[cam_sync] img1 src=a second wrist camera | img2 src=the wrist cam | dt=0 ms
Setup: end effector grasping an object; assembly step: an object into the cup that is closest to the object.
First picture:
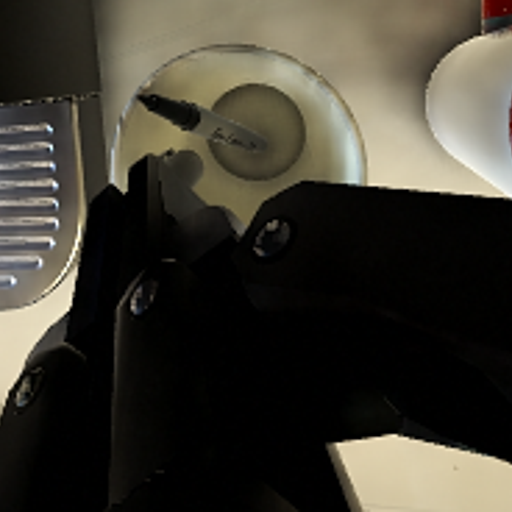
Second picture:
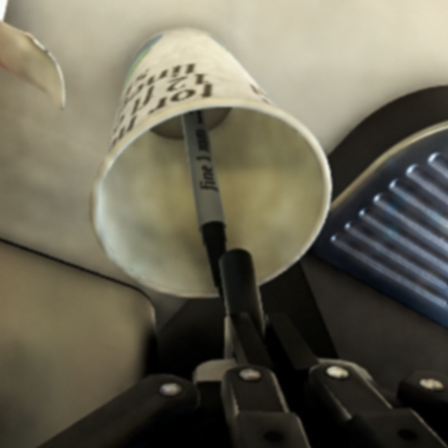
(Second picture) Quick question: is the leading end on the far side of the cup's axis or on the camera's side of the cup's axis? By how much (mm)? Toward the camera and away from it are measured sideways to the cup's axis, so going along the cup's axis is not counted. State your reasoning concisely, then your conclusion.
The second picture: leading end at (235, 260), cup at (211, 213)
The first picture: leading end at (185, 168), cup at (231, 170)
Let g be the gap along the axis, d the offset away from the second picture's camera, and s the offset to the right in the second picture
s ≈ 4.5 mm
In the second picture it looks 18.8 mm out along the axis: 0.6 g + 0.8 d - 0.01 s = 18.8
In the first picture it looks -12.9 mm across the axis (right is positive): -0.99 d - 0.12 s = -12.9
Solving: g = 14.8 mm, d = 12.5 mm
=> 12.5 mm to the far side

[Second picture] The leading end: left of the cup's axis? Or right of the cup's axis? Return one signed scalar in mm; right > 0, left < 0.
4.5

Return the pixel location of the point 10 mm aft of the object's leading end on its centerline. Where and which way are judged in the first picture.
(179, 173)

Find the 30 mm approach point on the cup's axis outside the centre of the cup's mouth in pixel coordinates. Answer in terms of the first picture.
(218, 194)

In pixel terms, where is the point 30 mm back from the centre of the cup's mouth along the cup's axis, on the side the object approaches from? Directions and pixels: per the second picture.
(223, 266)

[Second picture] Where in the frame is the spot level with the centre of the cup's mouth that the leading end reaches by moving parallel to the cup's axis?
(229, 235)

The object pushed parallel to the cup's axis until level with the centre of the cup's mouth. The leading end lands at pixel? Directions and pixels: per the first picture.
(195, 159)
